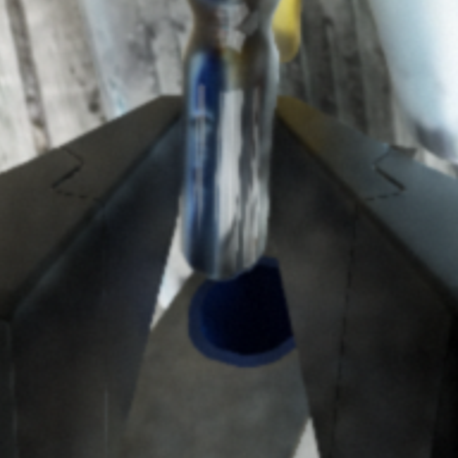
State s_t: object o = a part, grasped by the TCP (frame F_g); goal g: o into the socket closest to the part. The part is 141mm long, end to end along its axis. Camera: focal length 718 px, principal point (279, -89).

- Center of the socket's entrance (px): (254, 306)
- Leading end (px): (220, 256)
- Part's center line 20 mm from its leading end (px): (226, 161)
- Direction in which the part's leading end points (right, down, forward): [-0.07, 0.94, 0.35]
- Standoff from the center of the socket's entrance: 1.25 cm
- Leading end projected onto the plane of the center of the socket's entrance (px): (230, 316)

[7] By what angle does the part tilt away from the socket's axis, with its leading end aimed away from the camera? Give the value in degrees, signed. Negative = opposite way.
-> 8

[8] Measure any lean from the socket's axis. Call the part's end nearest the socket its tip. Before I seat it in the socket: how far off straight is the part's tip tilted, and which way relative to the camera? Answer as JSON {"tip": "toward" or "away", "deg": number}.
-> {"tip": "away", "deg": 8}

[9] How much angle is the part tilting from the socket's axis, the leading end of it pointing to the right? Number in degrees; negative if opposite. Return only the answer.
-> -9

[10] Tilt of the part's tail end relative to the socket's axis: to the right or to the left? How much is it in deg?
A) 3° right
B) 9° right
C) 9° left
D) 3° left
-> B
